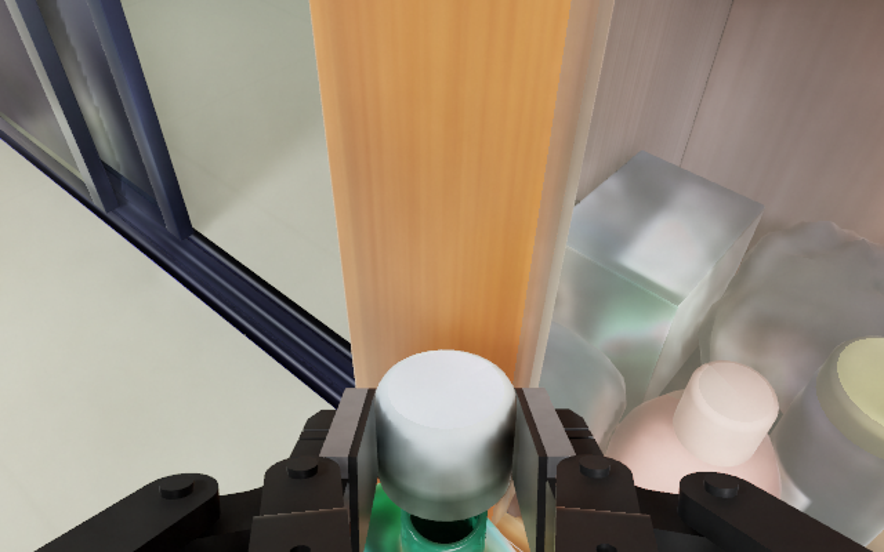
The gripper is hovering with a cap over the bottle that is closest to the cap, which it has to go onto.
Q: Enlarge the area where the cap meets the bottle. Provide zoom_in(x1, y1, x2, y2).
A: zoom_in(300, 290, 550, 540)
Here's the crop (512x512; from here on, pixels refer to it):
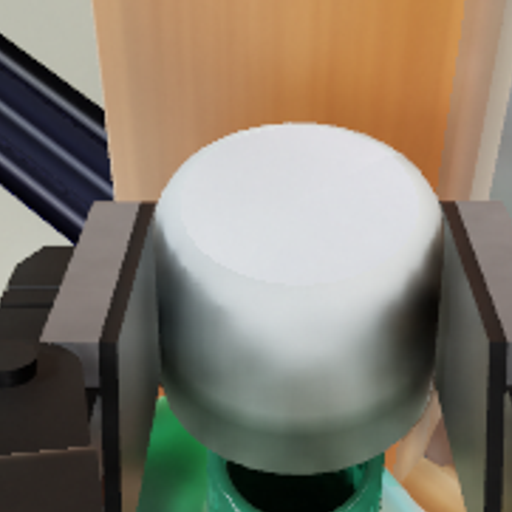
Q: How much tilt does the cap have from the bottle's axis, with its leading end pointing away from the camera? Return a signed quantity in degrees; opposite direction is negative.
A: -14.1
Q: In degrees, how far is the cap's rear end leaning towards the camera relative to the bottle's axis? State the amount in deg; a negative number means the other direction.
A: -14.1
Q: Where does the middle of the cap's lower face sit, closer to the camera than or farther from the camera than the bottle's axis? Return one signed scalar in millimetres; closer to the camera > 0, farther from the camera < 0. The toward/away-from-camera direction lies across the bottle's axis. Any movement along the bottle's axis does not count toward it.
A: -0.1
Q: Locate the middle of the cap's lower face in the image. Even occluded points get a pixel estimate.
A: (297, 362)
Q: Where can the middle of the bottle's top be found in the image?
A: (296, 449)
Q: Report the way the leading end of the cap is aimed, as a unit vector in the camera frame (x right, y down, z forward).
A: [-0.01, 0.85, 0.52]
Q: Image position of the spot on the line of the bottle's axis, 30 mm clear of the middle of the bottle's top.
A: (301, 322)
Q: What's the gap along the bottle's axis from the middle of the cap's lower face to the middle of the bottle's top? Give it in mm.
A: 21.3 mm
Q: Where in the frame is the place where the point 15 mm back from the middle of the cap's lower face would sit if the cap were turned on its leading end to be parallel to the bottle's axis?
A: (300, 291)
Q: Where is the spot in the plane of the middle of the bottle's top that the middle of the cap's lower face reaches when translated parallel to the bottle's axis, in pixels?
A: (293, 448)
